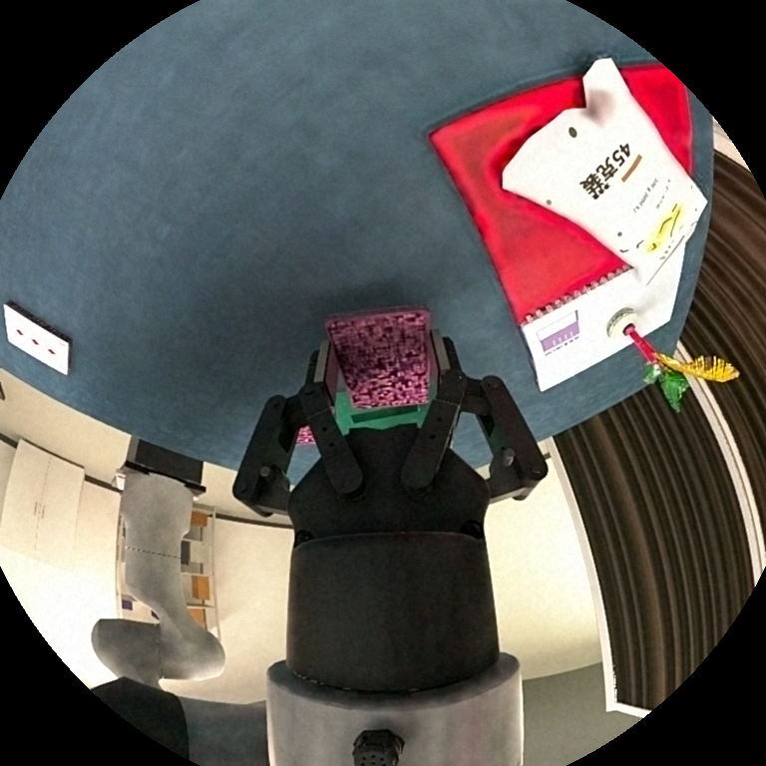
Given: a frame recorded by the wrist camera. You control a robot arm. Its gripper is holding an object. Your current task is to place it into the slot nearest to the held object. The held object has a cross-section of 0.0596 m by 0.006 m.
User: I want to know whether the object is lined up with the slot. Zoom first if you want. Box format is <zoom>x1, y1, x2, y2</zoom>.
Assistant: <zoom>330, 280, 510, 460</zoom>
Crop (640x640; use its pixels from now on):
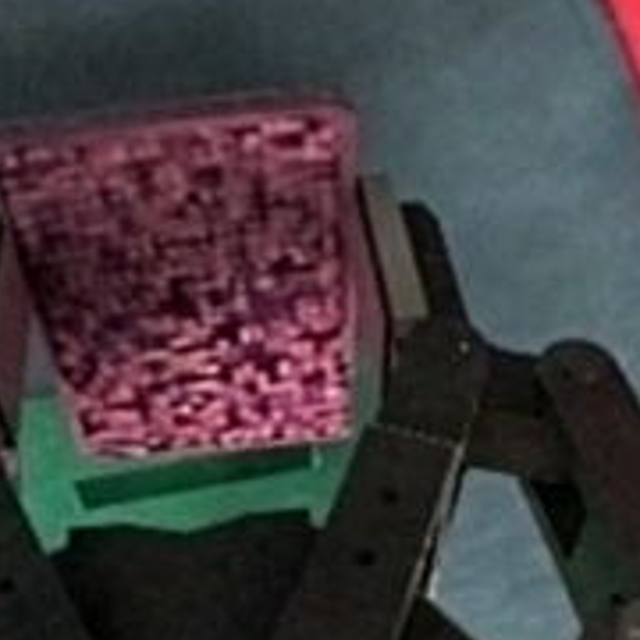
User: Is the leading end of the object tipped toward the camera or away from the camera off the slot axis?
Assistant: Toward
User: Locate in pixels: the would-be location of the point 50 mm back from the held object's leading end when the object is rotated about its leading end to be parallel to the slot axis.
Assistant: (191, 298)
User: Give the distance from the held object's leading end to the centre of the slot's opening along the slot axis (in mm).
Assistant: 31.9 mm
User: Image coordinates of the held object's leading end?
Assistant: (216, 439)
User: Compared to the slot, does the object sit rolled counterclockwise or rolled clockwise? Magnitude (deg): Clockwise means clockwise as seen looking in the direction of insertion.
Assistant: Clockwise, 6 degrees
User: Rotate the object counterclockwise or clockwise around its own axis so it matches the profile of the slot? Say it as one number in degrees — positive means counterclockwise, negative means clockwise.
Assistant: 6
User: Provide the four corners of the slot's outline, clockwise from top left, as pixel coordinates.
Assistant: (71, 481), (313, 435), (320, 466), (74, 512)
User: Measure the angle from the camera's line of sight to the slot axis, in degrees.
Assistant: 29 degrees
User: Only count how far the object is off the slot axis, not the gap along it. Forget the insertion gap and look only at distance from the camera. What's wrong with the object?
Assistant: Too close to the camera.
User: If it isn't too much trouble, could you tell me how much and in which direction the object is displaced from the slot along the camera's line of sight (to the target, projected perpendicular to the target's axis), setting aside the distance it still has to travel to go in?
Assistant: 10.3 mm toward the camera
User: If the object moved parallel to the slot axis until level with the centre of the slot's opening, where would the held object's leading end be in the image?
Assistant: (227, 504)
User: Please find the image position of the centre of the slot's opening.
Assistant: (194, 474)
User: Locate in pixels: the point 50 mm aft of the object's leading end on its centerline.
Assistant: (191, 284)
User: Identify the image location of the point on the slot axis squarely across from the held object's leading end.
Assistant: (179, 406)
